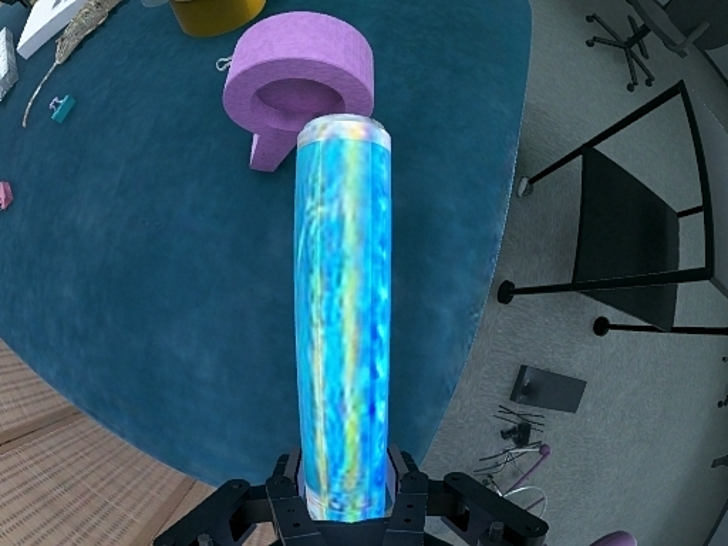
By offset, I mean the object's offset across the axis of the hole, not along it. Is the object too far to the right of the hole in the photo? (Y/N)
Y
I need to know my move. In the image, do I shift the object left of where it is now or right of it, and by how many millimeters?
Left of it, 24.7 mm
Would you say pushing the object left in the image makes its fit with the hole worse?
No
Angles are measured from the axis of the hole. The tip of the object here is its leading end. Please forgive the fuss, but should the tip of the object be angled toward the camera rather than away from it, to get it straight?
No
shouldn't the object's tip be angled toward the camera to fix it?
no
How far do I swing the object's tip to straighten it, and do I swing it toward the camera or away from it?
6.7°, away from the camera
